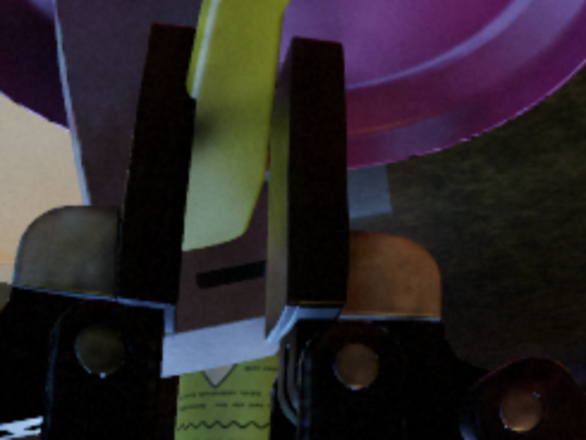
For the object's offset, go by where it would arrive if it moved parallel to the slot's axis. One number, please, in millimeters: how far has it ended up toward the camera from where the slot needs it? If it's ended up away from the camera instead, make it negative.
+3.5 mm
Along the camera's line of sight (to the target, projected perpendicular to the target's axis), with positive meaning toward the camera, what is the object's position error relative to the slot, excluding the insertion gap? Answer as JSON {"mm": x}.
{"mm": 3.5}
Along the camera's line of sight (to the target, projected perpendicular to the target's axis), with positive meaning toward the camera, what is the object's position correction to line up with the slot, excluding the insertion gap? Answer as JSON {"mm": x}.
{"mm": -3.5}
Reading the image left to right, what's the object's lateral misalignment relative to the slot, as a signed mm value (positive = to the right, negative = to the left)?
-7.2 mm
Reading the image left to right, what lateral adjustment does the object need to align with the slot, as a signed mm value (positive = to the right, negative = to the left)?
+7.2 mm
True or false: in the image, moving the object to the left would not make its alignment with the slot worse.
False
